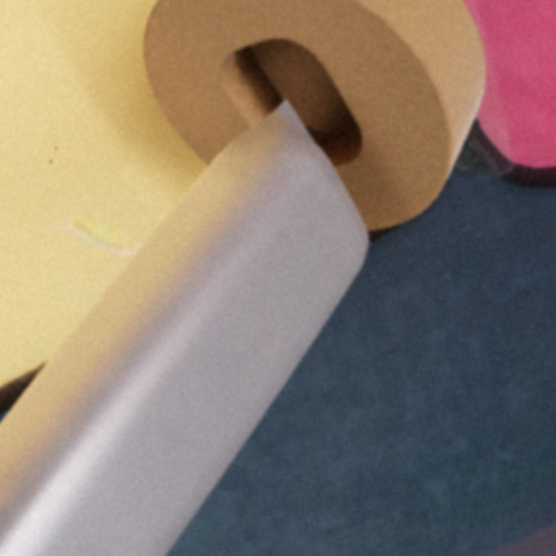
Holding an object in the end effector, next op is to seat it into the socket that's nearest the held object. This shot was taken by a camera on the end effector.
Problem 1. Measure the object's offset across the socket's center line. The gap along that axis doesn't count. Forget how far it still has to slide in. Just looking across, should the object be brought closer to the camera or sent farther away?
farther away

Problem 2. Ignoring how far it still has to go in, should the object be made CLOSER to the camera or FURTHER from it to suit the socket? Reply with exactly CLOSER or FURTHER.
FURTHER

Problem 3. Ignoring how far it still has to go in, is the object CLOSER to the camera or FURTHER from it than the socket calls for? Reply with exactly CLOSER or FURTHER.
CLOSER

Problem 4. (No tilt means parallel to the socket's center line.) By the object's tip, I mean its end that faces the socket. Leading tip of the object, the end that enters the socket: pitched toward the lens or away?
Toward the lens

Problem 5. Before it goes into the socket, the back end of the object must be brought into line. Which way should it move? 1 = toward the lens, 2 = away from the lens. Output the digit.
1

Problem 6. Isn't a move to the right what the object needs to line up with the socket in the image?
No

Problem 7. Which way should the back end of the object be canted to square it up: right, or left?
It should be canted right.

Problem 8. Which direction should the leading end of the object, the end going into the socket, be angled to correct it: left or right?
left
